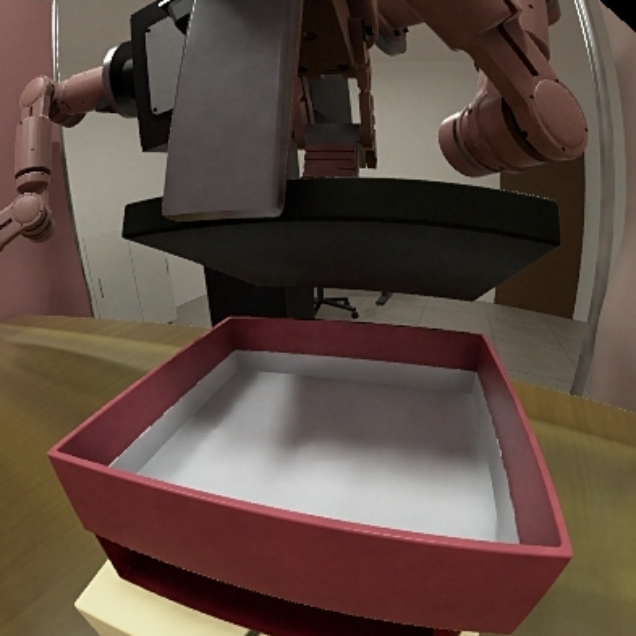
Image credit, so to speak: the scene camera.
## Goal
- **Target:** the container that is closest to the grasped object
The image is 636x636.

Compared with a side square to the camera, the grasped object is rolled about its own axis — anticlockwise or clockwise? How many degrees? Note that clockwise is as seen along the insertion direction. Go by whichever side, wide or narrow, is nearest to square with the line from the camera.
Clockwise, 8.3°
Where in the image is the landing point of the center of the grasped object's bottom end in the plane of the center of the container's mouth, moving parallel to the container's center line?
(348, 337)
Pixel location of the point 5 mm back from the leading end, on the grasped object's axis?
(348, 249)
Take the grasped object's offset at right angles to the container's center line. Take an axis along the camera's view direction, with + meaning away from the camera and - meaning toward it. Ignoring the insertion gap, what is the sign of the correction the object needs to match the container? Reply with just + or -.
-
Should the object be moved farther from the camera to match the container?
No
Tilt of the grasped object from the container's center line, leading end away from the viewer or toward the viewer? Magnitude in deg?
Toward, 20.4°
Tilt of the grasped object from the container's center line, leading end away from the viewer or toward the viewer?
Toward
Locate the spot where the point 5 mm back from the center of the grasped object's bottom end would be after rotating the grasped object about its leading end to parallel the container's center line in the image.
(347, 249)
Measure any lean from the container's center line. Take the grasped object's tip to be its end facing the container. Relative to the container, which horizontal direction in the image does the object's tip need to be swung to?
Right
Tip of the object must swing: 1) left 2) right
2
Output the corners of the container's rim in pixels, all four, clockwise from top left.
(53, 451), (230, 317), (483, 335), (565, 548)
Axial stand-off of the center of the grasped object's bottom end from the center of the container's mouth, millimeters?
19.0 mm
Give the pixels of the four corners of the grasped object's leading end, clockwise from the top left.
(119, 238), (563, 246), (473, 302), (257, 286)
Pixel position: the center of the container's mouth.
(324, 375)
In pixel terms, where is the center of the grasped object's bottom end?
(348, 268)
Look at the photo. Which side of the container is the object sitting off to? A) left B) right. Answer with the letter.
B
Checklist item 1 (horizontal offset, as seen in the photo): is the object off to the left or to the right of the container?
Right
